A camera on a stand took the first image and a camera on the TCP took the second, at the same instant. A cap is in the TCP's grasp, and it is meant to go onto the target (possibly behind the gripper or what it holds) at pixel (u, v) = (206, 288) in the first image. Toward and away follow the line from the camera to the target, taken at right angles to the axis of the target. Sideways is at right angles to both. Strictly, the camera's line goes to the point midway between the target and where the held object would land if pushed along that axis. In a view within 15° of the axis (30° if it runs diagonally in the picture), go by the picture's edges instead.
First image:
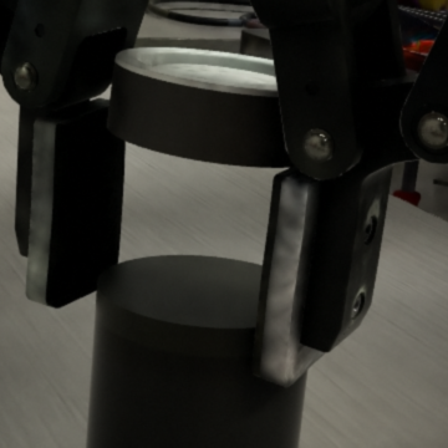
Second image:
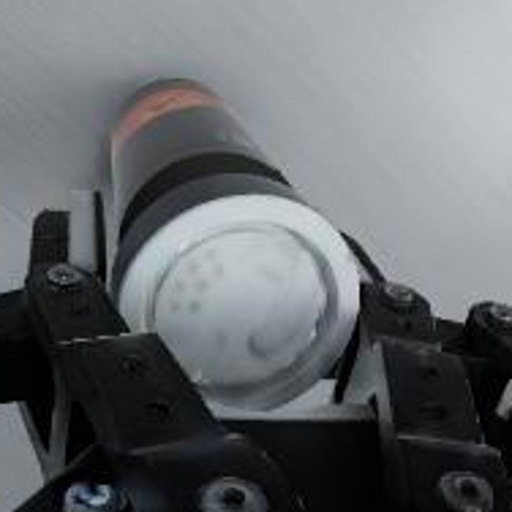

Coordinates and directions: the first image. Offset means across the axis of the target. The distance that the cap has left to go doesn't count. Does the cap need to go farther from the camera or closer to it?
Closer to the camera, by 4.5 mm.
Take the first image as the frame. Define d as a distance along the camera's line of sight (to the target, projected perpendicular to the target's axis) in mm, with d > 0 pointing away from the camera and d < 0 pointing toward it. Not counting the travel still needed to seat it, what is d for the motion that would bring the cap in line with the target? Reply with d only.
-4.5
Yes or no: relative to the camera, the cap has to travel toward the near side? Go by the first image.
Yes
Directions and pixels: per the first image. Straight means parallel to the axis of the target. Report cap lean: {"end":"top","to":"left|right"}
{"end":"top","to":"right"}
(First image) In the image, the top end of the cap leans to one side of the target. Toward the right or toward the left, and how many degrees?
Toward the right, 3°
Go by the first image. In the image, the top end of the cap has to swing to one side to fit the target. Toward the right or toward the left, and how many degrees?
Toward the left, 3°
